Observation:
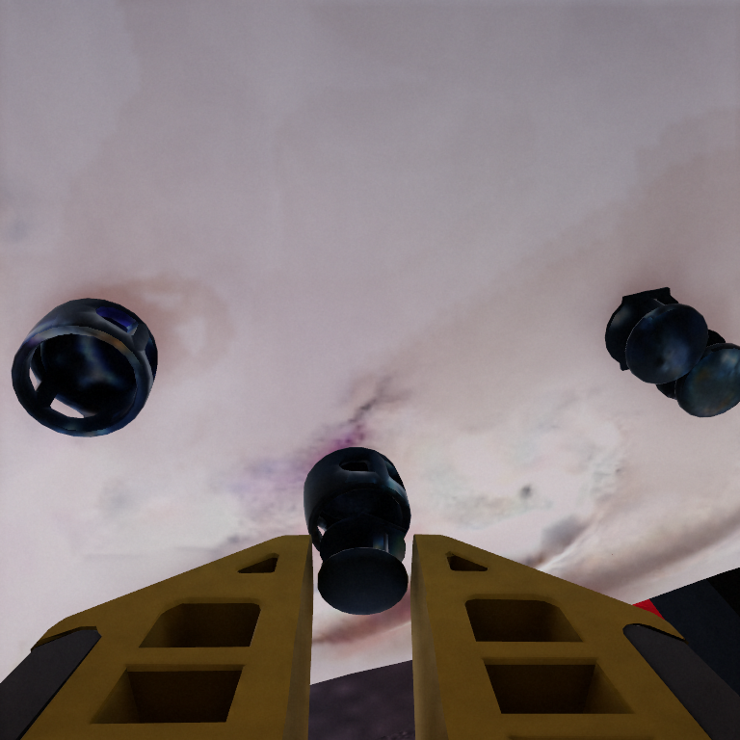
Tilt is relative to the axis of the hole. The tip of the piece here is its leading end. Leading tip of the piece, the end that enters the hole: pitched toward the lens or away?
Toward the lens
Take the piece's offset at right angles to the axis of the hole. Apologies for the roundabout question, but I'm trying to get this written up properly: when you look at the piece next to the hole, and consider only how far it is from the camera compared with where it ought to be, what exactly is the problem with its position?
It's too far from the camera
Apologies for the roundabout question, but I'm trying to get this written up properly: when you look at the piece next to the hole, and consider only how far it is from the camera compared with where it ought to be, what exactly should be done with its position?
Move it closer to the camera
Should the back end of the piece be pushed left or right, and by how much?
Right, 10°
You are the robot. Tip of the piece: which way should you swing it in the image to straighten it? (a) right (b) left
b
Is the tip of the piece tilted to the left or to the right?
The tip is tilted to the right.
